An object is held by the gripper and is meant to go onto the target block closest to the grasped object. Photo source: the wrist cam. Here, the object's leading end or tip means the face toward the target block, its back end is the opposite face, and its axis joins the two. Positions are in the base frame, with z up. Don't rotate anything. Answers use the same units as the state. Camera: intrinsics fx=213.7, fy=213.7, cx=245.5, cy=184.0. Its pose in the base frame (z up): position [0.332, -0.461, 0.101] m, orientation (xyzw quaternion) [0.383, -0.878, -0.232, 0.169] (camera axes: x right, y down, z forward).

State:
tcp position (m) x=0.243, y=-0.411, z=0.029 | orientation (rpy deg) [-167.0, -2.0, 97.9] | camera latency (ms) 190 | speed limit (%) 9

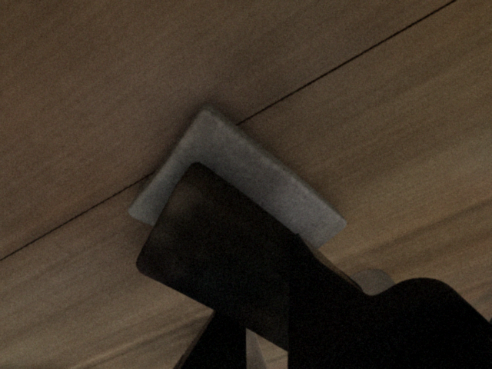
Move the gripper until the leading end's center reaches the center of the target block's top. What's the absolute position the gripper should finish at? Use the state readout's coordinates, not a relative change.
x=0.262, y=-0.417, z=0.015

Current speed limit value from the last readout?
9%
